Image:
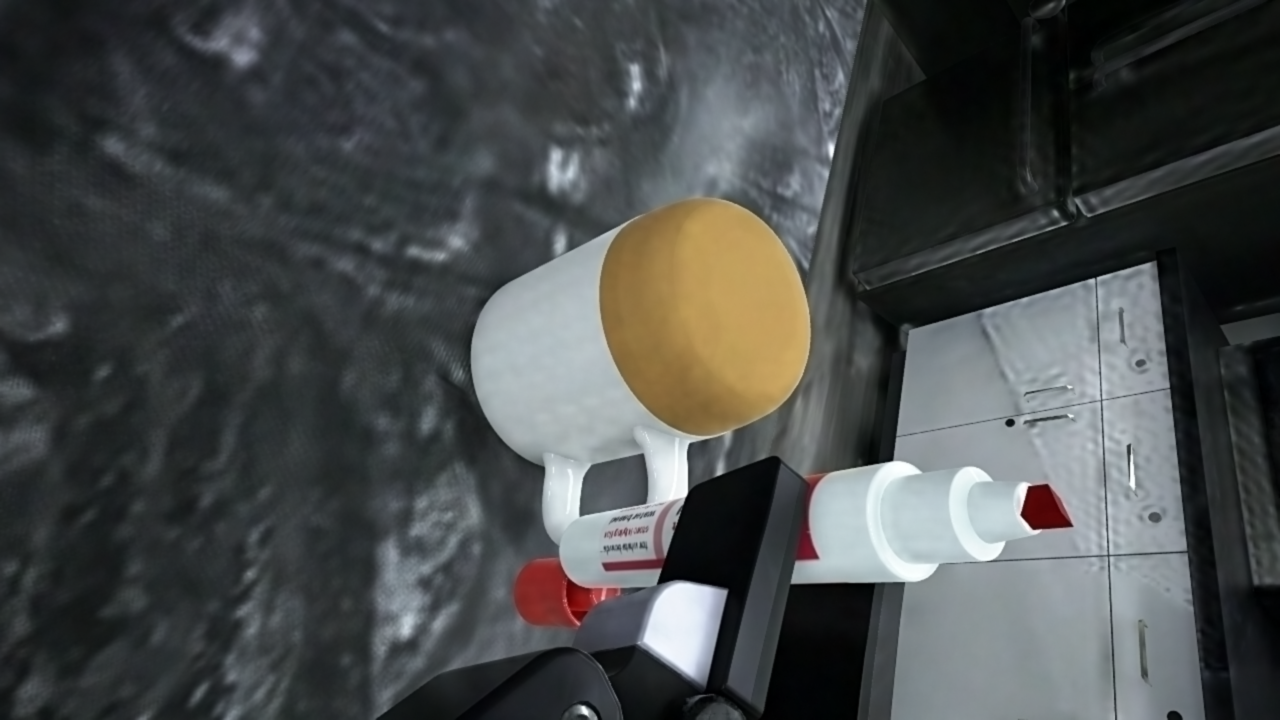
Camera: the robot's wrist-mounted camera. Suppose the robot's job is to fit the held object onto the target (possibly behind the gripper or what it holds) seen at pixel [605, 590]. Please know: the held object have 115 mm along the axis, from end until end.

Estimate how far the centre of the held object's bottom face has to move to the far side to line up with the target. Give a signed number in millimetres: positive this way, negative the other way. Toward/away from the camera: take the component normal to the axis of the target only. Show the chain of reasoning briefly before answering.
Leading end at (589, 551), target at (605, 590)
Gap along the axis ≈ 2.0 mm
Pushed straight on, it lands at (584, 551)
Its miss has a component of 19.3 px to the near side
Scale that way ≈ 3.21 px/mm
Offset = 19.3 / 3.21 = 6.0 mm
=> 6.0
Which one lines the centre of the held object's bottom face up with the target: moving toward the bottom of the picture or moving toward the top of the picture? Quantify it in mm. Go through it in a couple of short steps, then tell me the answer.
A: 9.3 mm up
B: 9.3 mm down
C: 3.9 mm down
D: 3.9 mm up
Leading end at (589, 551), target at (605, 590)
Gap along the axis ≈ 2.0 mm
Pushed straight on, it lands at (584, 551)
Its miss has a component of 40.0 px toward the top of the picture
Scale that way ≈ 4.28 px/mm
Offset = 40.0 / 4.28 = 9.3 mm
=> B
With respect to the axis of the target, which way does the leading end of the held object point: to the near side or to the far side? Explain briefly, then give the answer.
If it were straight, the held object would be seen about 39° from end-on
It's seen about 29° from end-on
Its rear end leans 39 - 29 = 10° to the near side, so its leading end points to the far side
=> Far side
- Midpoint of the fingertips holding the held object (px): (796, 524)
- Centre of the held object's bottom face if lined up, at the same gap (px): (610, 590)
